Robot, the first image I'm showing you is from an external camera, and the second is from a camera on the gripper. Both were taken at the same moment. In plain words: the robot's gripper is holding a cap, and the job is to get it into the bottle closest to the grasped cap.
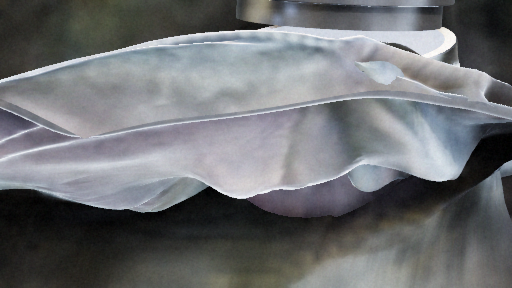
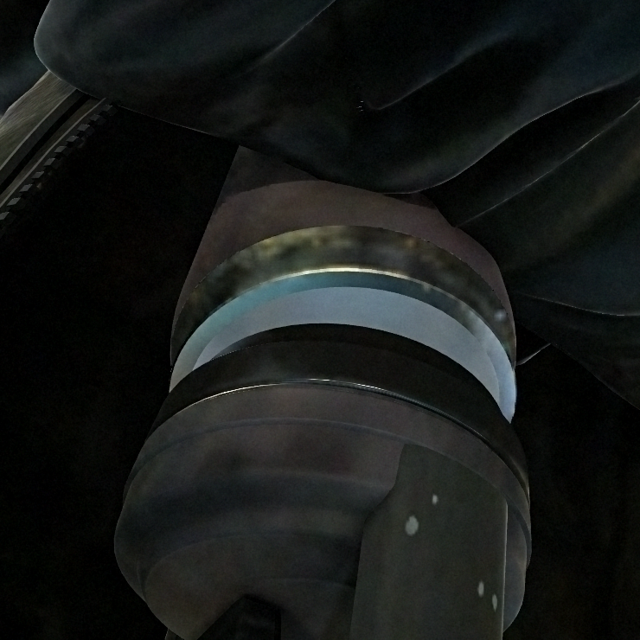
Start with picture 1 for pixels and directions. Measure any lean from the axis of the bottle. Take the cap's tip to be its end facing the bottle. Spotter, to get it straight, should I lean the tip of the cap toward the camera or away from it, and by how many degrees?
Away from the camera, 8°
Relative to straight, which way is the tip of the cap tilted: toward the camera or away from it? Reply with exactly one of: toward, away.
toward
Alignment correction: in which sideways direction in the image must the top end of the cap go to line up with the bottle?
Left
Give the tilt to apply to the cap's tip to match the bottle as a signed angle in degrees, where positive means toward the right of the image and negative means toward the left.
+6°
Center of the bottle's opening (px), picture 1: (341, 42)
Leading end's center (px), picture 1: (338, 21)
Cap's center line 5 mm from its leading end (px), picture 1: (339, 7)
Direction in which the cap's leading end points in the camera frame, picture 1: [-0.04, 0.99, 0.16]
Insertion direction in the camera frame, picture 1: [0.06, 0.95, 0.30]
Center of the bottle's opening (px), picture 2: (347, 413)
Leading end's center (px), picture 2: (348, 438)
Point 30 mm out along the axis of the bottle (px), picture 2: (345, 527)
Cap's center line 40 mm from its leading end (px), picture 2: (311, 629)
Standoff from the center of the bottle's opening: 7.0 mm
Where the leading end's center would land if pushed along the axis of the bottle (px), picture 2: (348, 415)
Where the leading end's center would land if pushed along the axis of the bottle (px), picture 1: (339, 42)
